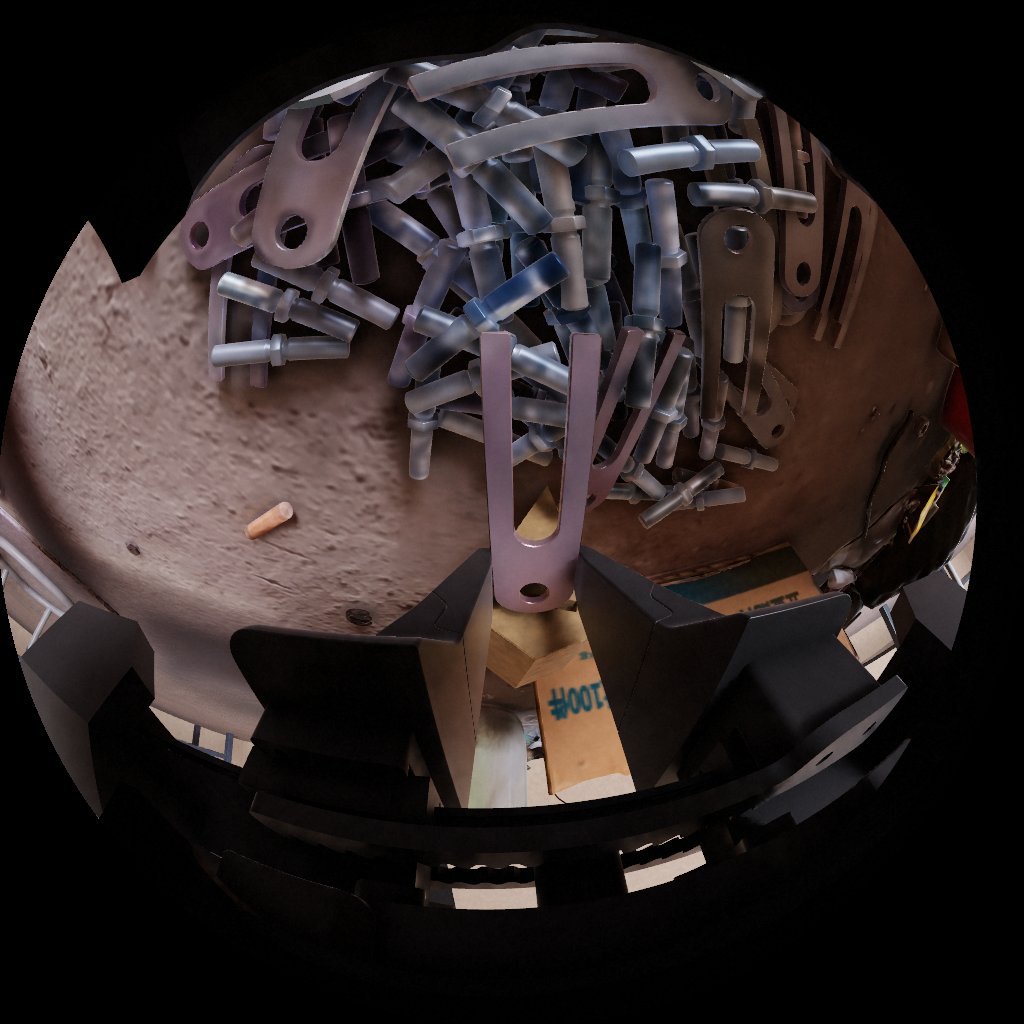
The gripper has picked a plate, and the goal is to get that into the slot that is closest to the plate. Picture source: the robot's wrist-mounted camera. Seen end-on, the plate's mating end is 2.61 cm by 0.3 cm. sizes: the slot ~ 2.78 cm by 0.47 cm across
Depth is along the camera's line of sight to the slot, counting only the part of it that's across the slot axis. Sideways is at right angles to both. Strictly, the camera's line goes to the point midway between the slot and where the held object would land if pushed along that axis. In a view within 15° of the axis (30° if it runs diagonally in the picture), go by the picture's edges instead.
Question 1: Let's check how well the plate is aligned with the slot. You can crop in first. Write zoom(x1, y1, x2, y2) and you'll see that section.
zoom(380, 340, 770, 730)
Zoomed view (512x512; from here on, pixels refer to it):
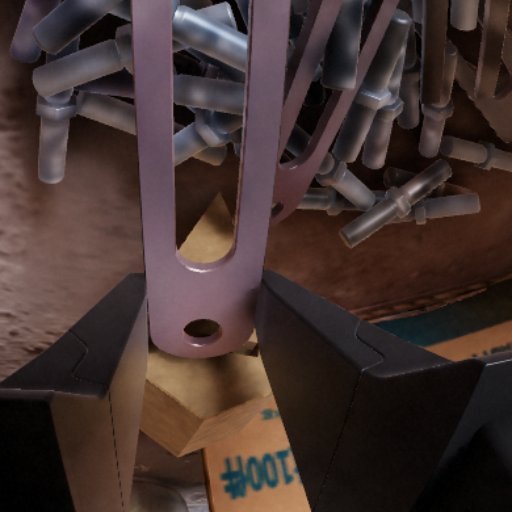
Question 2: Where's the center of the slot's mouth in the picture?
[210, 342]
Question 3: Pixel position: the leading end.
[200, 354]
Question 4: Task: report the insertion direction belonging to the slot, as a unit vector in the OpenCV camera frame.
[-0.17, 0.68, 0.72]
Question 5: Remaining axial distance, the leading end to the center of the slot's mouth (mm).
3.6 mm
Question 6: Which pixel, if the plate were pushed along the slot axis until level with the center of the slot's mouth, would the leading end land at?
[197, 360]
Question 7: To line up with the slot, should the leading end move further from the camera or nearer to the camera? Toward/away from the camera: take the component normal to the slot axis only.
Further
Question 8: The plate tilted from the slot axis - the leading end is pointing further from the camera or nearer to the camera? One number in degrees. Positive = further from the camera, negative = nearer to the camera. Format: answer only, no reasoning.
-7
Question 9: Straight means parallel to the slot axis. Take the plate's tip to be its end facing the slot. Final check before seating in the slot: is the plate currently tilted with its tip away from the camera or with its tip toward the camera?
It is tilted with its tip 7° toward the camera.
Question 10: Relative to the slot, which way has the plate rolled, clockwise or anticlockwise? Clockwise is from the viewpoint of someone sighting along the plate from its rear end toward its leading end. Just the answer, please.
Anticlockwise
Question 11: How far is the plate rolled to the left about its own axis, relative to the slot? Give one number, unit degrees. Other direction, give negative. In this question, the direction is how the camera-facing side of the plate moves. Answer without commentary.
-7
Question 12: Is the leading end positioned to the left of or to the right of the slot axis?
Left
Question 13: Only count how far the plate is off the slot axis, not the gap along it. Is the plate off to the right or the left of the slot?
It's off to the left.
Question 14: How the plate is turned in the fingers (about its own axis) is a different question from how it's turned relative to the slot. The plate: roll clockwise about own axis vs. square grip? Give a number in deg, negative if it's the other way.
1
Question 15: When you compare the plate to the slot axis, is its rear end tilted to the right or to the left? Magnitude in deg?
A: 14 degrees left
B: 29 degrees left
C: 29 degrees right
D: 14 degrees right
A
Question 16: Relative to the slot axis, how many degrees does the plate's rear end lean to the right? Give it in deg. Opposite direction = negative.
-14
